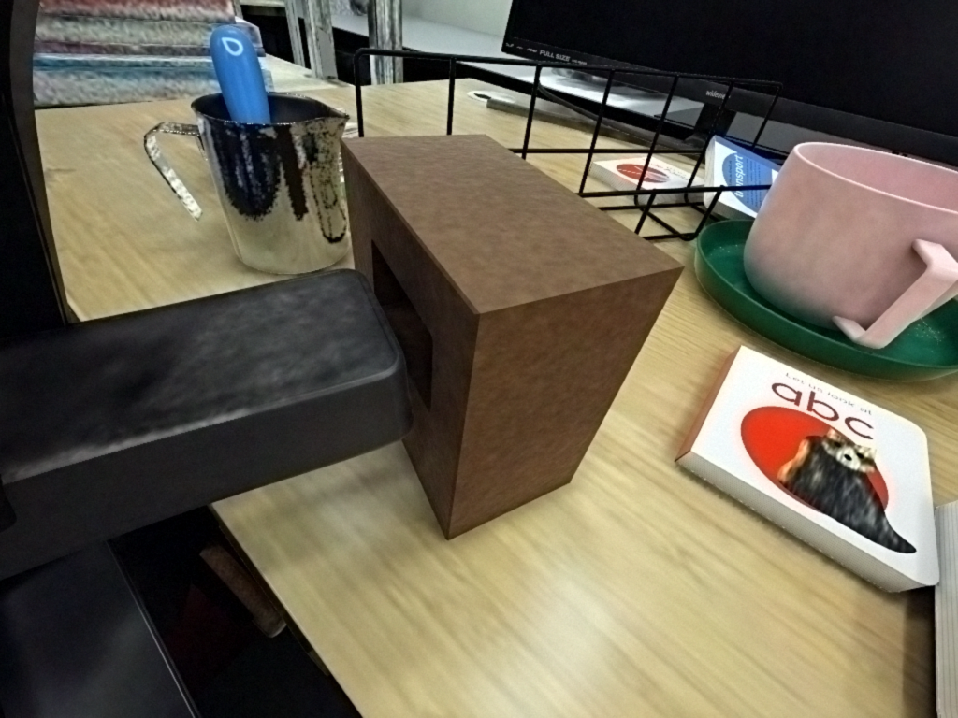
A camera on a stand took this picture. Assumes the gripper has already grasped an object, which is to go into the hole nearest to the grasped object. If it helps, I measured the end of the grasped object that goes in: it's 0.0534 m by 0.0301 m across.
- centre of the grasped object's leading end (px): (391, 344)
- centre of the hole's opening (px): (398, 320)
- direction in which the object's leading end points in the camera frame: [0.90, -0.27, 0.34]
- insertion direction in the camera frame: [0.88, -0.25, 0.40]
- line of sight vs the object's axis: 82°
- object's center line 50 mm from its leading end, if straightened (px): (205, 389)
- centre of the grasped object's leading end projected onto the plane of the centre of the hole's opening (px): (405, 340)
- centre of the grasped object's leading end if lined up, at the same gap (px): (384, 323)
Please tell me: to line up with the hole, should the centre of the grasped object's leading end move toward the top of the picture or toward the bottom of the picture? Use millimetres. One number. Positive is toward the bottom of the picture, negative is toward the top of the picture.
-6.8
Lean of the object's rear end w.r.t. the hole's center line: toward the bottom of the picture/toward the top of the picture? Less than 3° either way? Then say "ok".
ok
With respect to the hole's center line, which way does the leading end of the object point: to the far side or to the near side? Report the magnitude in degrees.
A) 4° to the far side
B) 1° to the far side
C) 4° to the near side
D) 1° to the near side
C
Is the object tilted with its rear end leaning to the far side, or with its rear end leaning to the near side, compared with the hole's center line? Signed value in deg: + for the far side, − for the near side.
4
